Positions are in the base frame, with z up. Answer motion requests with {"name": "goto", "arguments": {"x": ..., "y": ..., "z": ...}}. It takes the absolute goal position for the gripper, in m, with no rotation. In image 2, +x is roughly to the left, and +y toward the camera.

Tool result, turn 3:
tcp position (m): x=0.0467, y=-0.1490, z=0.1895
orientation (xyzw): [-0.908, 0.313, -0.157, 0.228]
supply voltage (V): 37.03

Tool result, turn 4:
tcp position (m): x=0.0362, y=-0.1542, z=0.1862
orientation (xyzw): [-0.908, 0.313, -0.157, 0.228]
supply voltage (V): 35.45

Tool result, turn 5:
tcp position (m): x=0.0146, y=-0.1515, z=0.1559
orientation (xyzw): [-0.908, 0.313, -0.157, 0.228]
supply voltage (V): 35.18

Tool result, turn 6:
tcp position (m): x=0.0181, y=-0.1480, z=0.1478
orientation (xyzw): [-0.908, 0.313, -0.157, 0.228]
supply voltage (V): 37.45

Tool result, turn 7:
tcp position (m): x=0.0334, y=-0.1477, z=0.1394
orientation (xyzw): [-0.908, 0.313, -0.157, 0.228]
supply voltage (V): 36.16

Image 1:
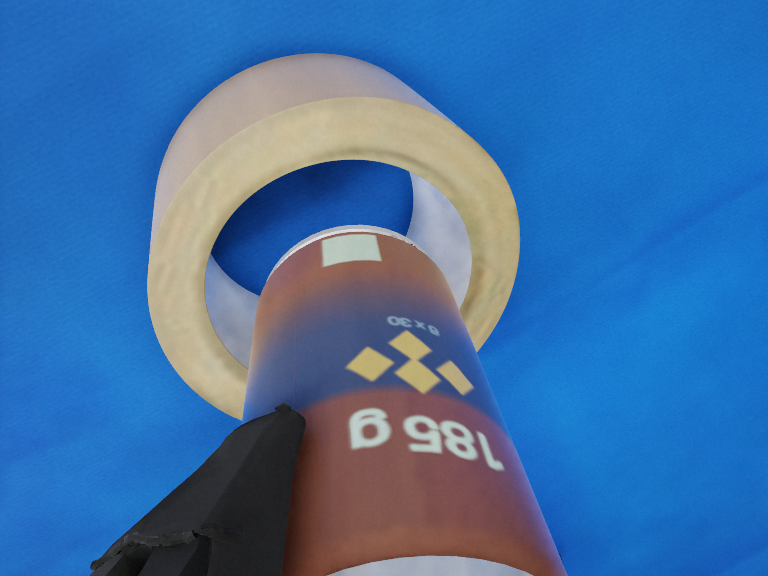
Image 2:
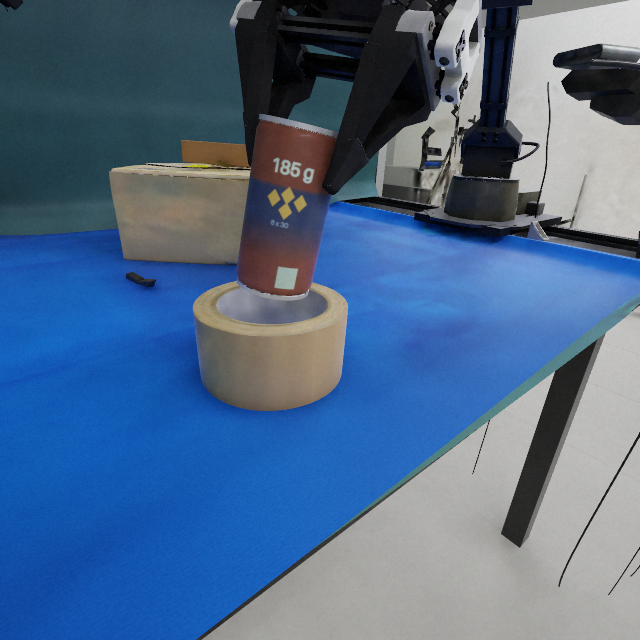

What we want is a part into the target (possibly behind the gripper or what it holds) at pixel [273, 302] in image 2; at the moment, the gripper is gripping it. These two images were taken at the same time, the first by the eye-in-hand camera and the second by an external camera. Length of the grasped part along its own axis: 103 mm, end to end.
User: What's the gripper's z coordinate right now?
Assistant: 0.1394

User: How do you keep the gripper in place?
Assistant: {"name": "goto", "arguments": {"x": 0.0334, "y": -0.1477, "z": 0.1394}}

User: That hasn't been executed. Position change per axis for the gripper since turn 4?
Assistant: x=-0.0028, y=0.0065, z=-0.0468

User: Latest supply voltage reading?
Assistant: 36.16 V
